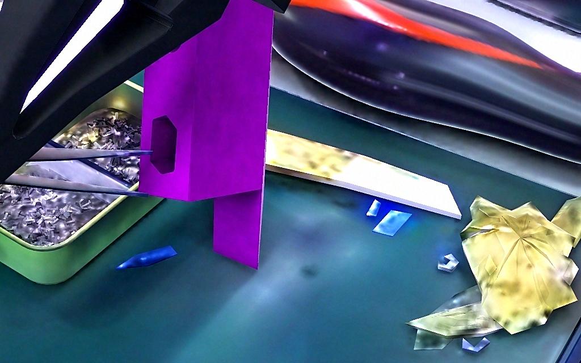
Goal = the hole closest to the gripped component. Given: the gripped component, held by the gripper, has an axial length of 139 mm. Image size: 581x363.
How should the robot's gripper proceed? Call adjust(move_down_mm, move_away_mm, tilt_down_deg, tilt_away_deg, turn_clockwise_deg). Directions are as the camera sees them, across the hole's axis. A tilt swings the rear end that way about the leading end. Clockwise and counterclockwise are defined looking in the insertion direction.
adjust(-8.5, -5.0, 6, 5, 0)
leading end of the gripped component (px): x=149, y=173
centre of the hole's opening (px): x=163, y=144
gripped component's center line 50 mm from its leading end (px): x=52, y=168
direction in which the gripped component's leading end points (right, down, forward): [0.44, 0.03, 0.90]
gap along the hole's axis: 2.1 mm
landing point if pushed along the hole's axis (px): x=153, y=173
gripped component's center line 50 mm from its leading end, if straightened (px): x=42, y=188
